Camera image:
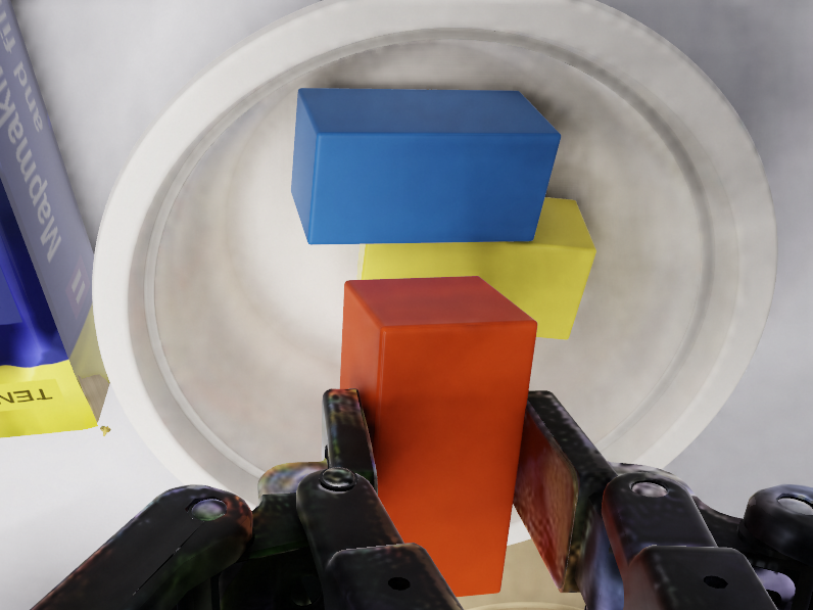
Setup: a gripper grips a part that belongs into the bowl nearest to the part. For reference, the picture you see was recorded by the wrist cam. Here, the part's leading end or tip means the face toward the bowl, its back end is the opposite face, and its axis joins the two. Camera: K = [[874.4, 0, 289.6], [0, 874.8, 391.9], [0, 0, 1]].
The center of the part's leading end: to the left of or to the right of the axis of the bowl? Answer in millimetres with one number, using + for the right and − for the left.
-7.5
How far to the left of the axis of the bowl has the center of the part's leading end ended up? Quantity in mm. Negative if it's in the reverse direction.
7.5
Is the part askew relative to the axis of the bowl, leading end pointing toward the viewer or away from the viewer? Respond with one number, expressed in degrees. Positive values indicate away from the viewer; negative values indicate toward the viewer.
11.2
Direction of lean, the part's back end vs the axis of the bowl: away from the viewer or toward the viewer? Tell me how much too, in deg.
11.2° toward
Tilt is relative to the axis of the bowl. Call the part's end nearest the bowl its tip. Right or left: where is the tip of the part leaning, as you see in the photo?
left
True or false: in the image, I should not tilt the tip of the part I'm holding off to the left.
True
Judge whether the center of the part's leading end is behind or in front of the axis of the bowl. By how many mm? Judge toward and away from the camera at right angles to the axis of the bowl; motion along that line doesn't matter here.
1.5 mm behind
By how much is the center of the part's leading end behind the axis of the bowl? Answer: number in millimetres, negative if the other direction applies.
1.5
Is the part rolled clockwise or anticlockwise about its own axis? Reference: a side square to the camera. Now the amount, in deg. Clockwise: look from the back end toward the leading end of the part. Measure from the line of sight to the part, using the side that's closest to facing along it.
34.3° clockwise
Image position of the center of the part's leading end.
(402,407)
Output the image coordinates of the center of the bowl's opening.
(426,334)
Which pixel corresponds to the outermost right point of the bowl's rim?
(737,287)
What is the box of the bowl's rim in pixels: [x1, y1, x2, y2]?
[131, 26, 738, 537]
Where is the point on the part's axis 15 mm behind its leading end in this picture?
(423,438)
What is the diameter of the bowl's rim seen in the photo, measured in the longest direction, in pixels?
611
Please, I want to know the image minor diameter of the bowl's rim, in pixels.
501
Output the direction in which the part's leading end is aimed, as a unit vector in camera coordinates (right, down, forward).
[-0.17, -0.40, 0.90]
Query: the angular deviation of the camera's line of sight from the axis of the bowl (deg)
34.6
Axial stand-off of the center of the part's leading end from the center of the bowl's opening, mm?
24.1 mm
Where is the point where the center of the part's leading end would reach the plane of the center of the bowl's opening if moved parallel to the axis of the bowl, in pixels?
(394,344)
